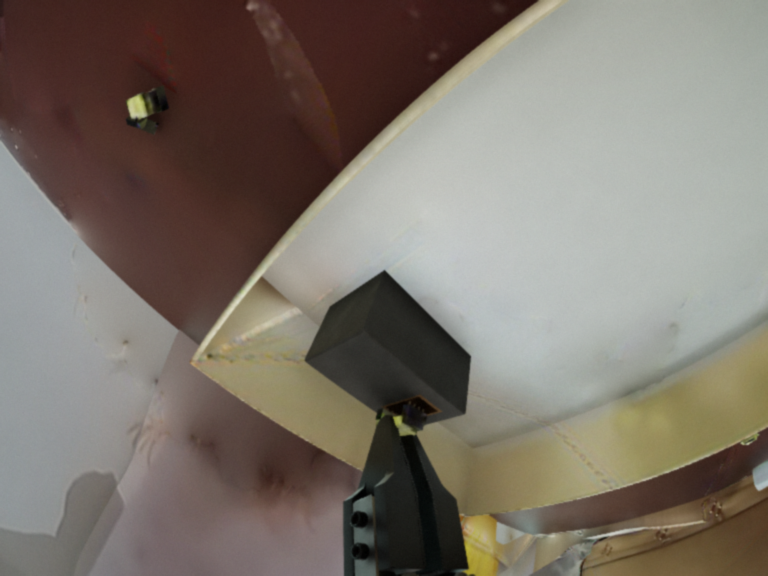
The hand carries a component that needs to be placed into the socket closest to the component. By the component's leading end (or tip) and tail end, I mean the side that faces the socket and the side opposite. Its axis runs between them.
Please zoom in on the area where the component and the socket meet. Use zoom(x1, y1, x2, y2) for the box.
zoom(350, 350, 480, 480)
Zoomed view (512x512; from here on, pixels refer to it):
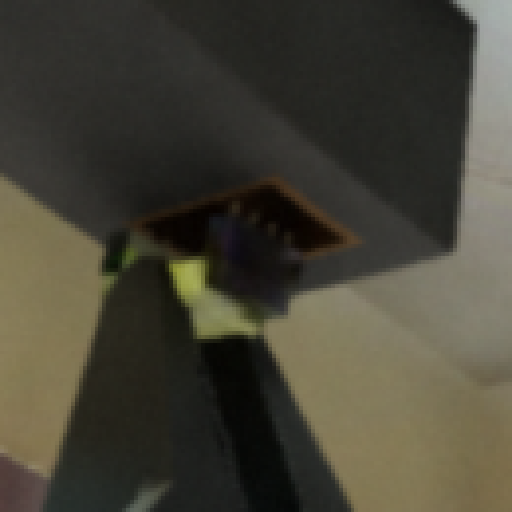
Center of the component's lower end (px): [209, 228]
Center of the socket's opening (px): [240, 233]
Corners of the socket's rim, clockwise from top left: [138, 224], [270, 184], [346, 241], [214, 277]
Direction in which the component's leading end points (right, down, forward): [0.21, -0.74, 0.64]
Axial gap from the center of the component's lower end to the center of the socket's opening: 1.4 mm
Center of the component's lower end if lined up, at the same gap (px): [238, 245]
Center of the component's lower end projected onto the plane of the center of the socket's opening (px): [212, 216]

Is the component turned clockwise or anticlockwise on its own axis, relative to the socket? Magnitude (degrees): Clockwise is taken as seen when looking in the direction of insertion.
3° clockwise

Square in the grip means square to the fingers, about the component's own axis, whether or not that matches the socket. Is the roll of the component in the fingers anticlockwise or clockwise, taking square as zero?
Clockwise

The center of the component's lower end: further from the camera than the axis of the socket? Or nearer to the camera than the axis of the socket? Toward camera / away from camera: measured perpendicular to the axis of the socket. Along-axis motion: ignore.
Nearer

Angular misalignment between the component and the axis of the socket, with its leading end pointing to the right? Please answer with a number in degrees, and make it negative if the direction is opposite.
-1

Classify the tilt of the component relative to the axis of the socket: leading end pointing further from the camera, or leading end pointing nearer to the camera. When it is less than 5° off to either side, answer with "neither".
Nearer

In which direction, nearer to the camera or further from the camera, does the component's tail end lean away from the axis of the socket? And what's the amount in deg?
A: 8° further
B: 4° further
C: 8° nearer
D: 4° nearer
A
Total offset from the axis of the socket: 3.9 mm
